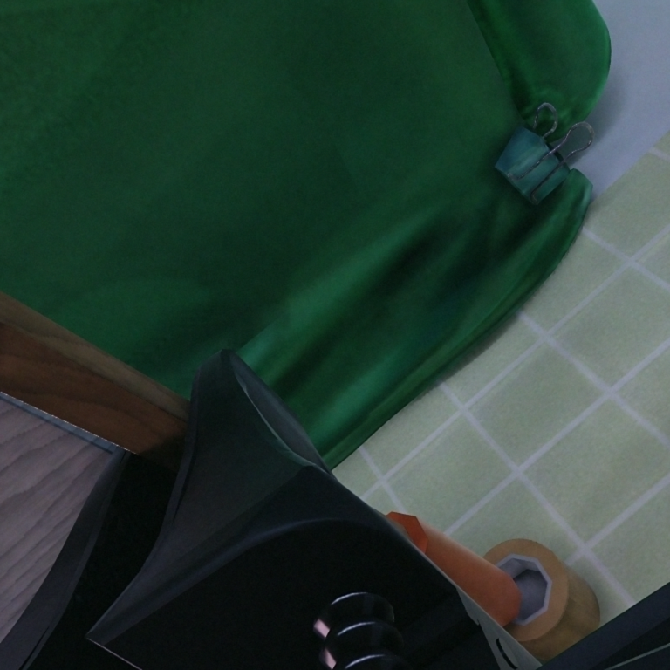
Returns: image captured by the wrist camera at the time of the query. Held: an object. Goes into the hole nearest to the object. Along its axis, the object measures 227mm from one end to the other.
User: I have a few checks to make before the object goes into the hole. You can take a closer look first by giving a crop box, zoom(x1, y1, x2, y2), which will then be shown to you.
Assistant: zoom(420, 490, 600, 670)
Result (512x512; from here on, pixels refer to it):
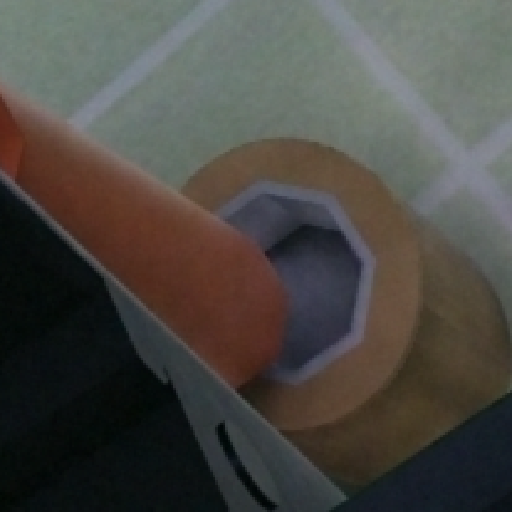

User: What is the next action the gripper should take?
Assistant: Tilt the object's rear end 3 degrees left and 4 degrees toward the top of the picture, pivoting on its leading end. Move the object 6.3 mm right and 3.2 mm toward the top of the picture. Then slide it straight in.
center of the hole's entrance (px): [278, 279]
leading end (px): [215, 309]
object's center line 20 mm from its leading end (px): [153, 277]
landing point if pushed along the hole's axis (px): [228, 318]
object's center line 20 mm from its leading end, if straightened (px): [141, 265]
